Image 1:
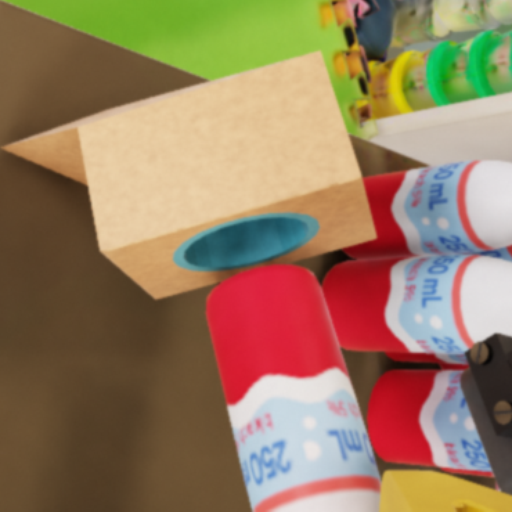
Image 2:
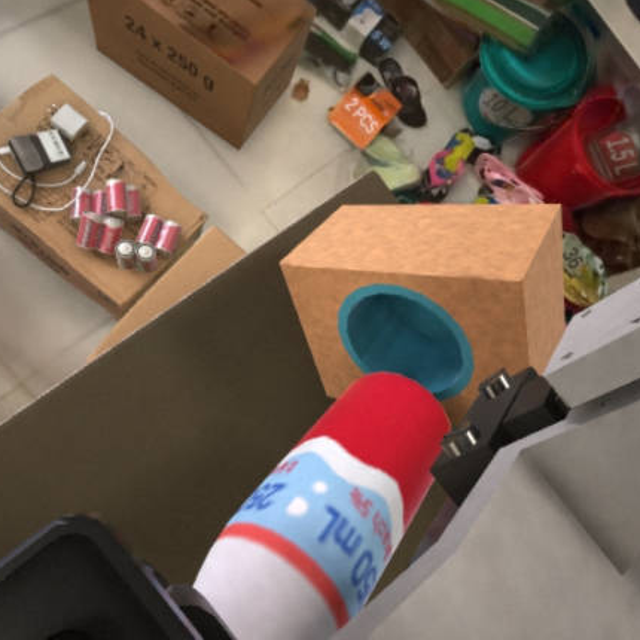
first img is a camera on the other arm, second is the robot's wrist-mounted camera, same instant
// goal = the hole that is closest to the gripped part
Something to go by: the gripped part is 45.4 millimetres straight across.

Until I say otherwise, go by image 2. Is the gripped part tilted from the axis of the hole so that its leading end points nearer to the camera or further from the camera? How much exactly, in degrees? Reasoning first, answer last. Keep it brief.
If it were straight, the gripped part would be seen about 55° from end-on
It's seen about 46° from end-on
Its tail end leans 55 - 46 = 9° nearer to the camera, so its leading end points further from the camera
Answer: 9° further

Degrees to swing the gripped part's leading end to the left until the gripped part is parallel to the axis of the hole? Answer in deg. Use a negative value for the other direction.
4

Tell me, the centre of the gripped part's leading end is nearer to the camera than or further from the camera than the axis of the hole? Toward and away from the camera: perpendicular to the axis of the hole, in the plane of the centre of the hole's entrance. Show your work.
Image 2: leading end at (399, 416), hole at (402, 346)
Image 1: leading end at (260, 289), hole at (246, 243)
Let g be the gap along the axis, d the offset away from image 2's camera, and s the offset to the right in image 2
s ≈ 13.8 mm
In image 2 it looks 23.6 mm out along the axis: 0.75 g + 0.66 d - 0.03 s = 23.6
In image 1 it looks 18.4 mm out along the axis: 0.95 g + 0.28 d + 0.15 s = 18.4
Solving: g = 9.7 mm, d = 25.3 mm
Answer: further

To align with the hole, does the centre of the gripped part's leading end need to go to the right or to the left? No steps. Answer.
left
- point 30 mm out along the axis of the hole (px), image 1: (266, 321)
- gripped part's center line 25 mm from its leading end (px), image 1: (276, 348)
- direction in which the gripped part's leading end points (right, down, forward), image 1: [-0.16, -0.79, 0.60]
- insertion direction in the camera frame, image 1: [-0.18, -0.87, 0.46]
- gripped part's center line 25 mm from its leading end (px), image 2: (370, 457)
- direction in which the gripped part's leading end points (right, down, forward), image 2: [0.49, -0.45, 0.74]
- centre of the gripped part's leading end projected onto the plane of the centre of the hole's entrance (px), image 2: (409, 400)
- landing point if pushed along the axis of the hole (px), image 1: (254, 265)

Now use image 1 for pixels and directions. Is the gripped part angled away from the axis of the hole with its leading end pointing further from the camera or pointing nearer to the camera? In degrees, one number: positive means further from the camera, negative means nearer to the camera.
9

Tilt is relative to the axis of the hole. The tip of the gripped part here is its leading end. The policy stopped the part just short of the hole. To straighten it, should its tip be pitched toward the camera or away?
Its tip should be pitched toward the camera.
